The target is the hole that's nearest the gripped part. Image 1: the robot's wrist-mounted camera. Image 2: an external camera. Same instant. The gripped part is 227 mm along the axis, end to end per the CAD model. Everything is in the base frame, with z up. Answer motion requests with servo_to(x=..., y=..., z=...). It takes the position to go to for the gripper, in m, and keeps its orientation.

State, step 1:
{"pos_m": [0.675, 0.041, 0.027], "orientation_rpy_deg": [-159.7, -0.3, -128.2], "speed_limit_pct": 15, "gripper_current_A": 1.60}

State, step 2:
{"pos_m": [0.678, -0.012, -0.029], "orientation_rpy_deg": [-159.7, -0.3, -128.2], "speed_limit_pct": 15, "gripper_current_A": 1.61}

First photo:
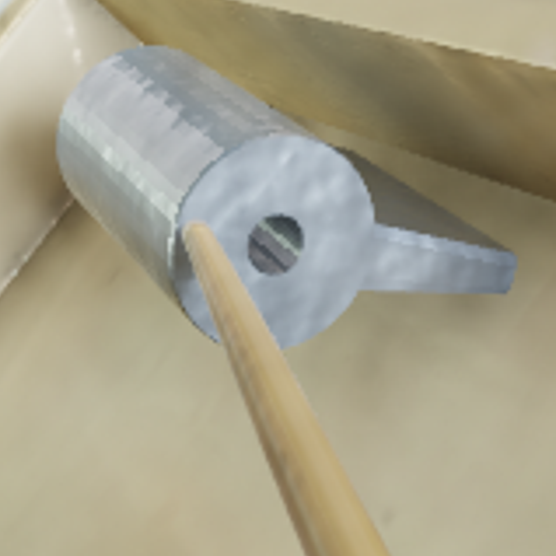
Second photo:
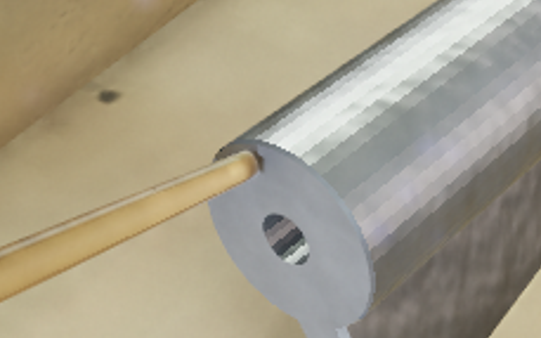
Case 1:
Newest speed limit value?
15%
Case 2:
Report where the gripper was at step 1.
[0.675, 0.041, 0.027]
